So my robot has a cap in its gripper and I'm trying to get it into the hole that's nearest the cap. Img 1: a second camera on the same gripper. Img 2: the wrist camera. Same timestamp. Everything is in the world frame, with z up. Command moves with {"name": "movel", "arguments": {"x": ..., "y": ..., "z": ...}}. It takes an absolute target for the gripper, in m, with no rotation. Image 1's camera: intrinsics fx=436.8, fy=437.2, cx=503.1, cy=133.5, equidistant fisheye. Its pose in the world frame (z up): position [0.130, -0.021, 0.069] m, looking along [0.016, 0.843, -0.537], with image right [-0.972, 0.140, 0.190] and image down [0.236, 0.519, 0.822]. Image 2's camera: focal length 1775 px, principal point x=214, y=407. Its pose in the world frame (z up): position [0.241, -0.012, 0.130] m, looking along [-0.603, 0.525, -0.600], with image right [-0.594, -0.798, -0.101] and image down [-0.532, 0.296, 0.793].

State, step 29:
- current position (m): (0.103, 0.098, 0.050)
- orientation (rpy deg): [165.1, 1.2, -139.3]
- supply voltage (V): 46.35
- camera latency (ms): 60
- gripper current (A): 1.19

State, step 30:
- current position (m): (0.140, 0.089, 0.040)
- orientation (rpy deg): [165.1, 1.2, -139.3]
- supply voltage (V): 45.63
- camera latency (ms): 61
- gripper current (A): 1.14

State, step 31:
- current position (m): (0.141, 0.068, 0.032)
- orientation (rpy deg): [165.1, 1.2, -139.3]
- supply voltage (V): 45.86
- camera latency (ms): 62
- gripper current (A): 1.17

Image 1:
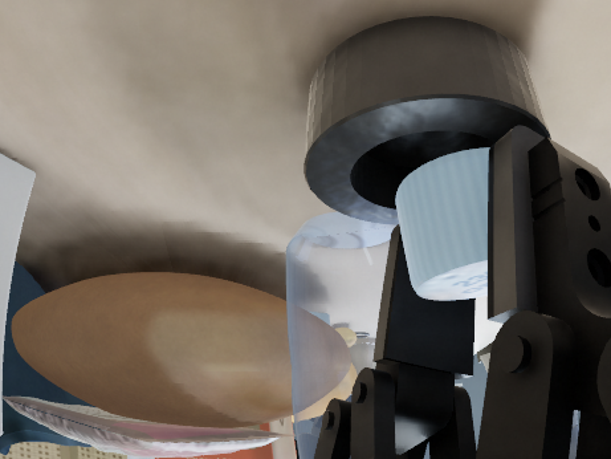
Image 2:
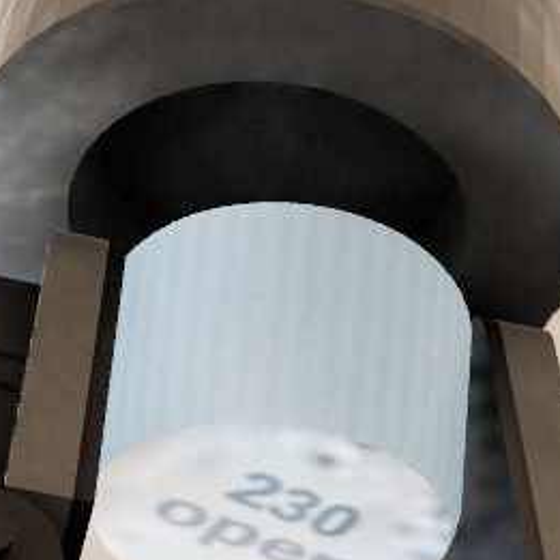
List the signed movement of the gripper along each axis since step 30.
(0.001, -0.021, -0.008)
